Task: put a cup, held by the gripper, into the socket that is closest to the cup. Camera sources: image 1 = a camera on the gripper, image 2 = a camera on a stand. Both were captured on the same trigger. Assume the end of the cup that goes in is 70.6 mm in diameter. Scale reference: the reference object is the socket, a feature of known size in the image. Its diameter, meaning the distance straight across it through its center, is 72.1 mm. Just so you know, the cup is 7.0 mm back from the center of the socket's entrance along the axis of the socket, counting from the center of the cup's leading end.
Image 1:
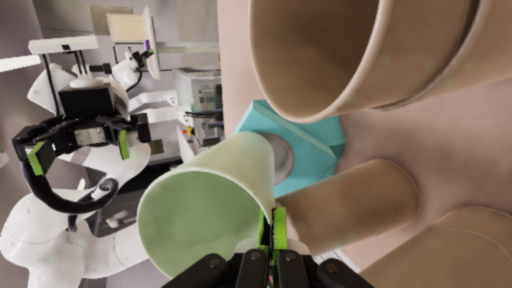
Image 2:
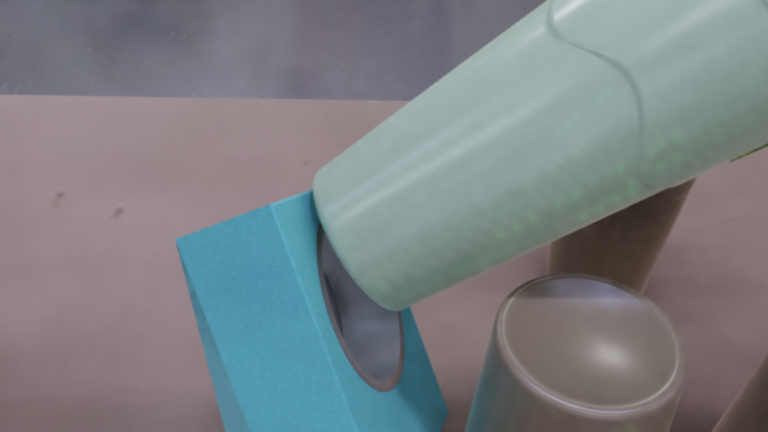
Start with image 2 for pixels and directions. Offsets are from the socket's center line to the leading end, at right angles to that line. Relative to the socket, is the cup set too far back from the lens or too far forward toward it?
Too far forward toward the lens, 5.3 mm.
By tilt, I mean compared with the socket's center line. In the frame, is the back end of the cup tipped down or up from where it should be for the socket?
up
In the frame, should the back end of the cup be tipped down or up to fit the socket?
down
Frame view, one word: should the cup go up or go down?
down
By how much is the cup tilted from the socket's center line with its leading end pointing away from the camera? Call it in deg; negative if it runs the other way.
-1
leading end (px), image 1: (247, 156)
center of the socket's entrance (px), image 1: (264, 161)
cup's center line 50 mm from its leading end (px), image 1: (239, 171)
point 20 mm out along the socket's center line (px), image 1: (264, 168)
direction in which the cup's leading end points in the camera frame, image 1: [0.14, -0.25, 0.96]
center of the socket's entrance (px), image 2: (364, 295)
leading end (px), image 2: (359, 240)
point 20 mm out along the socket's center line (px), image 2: (407, 282)
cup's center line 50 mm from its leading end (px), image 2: (462, 179)
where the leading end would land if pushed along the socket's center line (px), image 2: (344, 245)
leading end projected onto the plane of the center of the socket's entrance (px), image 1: (247, 154)
